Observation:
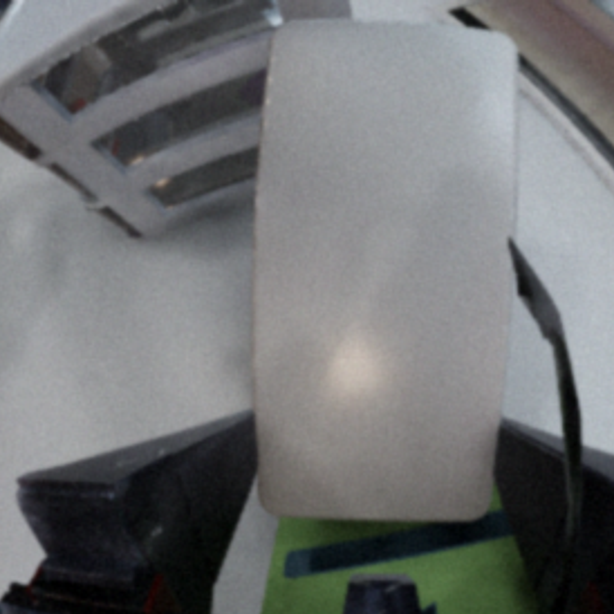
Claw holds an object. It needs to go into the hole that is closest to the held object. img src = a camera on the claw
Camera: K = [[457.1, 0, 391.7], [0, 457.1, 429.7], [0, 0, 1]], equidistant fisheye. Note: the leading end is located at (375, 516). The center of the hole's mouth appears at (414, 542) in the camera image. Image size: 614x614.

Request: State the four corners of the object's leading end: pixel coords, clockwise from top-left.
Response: (274, 506), (474, 510), (480, 524), (268, 519)

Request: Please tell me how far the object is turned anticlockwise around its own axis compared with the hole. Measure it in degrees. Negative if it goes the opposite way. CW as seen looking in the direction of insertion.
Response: -0.5

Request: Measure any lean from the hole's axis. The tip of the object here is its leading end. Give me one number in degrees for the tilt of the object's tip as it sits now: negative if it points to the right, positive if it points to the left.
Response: +15.4°

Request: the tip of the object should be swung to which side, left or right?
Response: right

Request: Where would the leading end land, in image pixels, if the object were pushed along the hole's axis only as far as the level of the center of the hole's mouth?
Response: (385, 549)

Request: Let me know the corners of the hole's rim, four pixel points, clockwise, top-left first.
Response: (309, 550), (516, 508), (525, 529), (307, 573)

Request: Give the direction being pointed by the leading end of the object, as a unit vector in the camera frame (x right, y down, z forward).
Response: [-0.04, 0.95, 0.29]

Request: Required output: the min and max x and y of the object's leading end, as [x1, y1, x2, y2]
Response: [268, 506, 480, 524]

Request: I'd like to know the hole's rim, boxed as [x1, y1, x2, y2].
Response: [307, 508, 525, 573]

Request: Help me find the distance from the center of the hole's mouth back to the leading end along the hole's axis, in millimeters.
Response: 16 mm

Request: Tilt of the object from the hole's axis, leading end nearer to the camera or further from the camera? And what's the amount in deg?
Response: nearer, 9.6 deg

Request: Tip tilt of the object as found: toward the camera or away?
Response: As found, the tip is tilted 9.6° toward the camera.

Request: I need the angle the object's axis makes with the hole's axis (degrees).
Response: 18.1 deg
